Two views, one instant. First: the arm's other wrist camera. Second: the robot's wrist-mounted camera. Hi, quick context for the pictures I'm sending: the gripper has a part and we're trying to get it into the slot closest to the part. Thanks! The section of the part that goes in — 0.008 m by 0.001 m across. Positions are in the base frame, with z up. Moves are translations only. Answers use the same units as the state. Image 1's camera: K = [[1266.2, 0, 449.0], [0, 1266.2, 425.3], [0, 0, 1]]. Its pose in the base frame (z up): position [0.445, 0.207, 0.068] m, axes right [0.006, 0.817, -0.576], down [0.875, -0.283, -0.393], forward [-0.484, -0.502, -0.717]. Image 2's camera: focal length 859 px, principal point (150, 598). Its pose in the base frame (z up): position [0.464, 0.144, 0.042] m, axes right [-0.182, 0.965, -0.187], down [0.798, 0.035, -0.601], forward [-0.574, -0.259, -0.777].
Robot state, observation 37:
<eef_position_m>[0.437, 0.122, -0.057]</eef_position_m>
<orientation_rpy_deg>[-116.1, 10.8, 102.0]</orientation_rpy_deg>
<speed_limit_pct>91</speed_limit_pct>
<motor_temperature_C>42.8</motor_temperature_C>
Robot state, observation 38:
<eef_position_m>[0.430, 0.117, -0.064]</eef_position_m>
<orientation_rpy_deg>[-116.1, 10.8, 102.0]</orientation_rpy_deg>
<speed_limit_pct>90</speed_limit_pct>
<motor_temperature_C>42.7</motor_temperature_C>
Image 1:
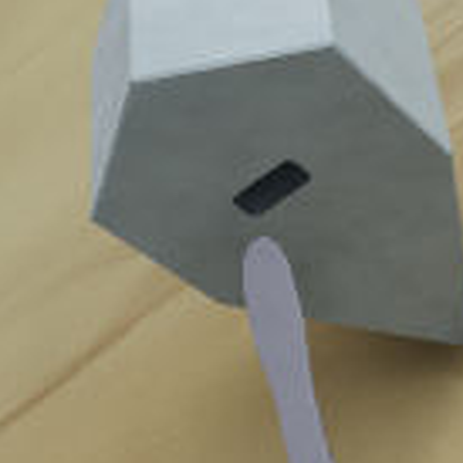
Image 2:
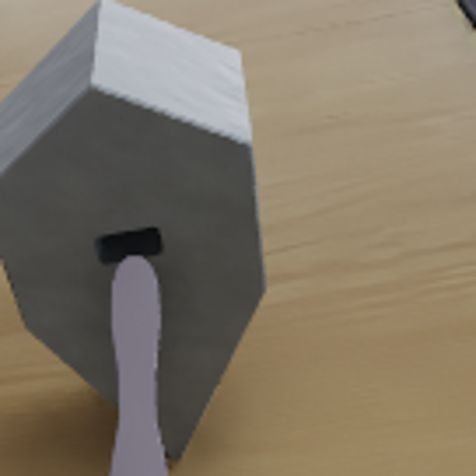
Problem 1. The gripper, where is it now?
[0.430, 0.117, -0.064]

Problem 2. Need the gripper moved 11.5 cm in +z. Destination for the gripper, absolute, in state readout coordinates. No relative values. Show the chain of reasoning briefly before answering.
Now at [0.430, 0.117, -0.064]
Move by [0.000, 0.000, 0.115]
x: 0.430 + 0.000 = 0.430
y: 0.117 + 0.000 = 0.117
z: -0.064 + 0.115 = 0.051
=> [0.430, 0.117, 0.051]

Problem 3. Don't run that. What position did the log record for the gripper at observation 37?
[0.437, 0.122, -0.057]

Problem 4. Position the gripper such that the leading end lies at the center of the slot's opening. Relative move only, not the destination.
[-0.018, -0.006, -0.008]
